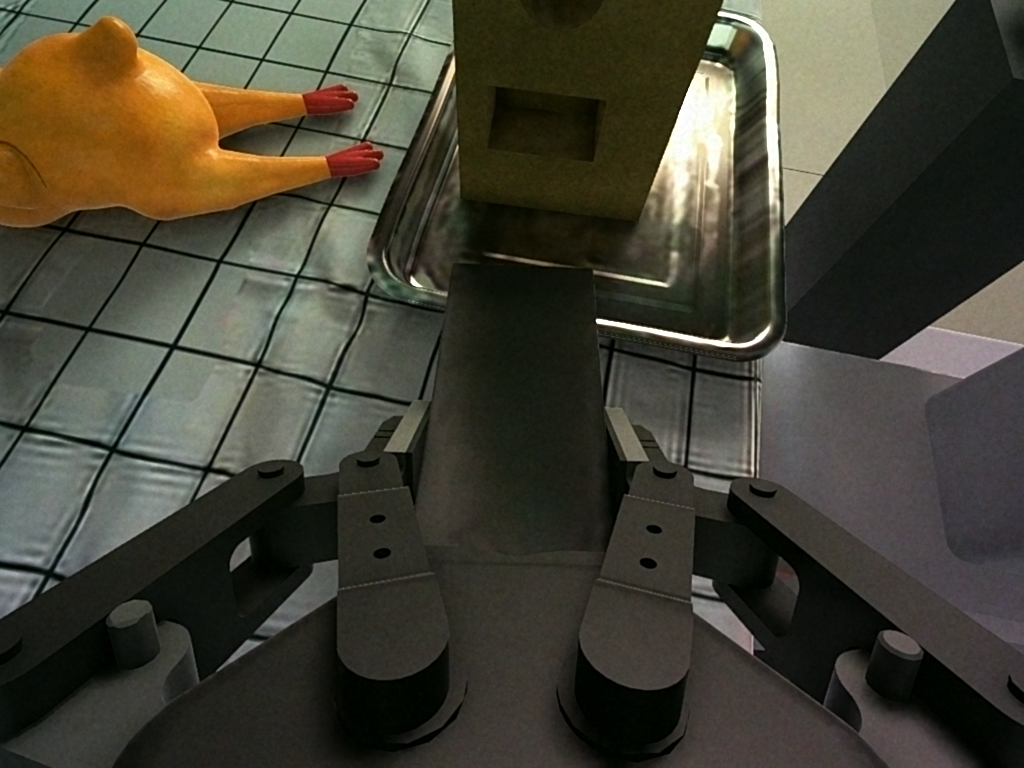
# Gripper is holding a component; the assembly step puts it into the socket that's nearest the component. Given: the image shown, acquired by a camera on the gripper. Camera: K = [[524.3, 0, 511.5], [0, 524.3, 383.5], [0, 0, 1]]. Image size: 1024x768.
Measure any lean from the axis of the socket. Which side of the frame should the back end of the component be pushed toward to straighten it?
Left
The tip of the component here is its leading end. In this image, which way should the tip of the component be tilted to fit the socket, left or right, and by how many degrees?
Right, 3 degrees
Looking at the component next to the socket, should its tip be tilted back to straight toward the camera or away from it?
Its tip should be tilted back toward the camera.
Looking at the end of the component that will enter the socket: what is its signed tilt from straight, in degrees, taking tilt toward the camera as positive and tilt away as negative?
-13°
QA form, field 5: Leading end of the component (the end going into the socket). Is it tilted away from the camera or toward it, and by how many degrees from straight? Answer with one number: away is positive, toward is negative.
13°
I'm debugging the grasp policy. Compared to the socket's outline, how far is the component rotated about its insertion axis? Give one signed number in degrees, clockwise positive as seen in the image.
-3°
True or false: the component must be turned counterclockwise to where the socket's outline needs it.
False
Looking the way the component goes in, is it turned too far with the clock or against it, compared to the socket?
Against it
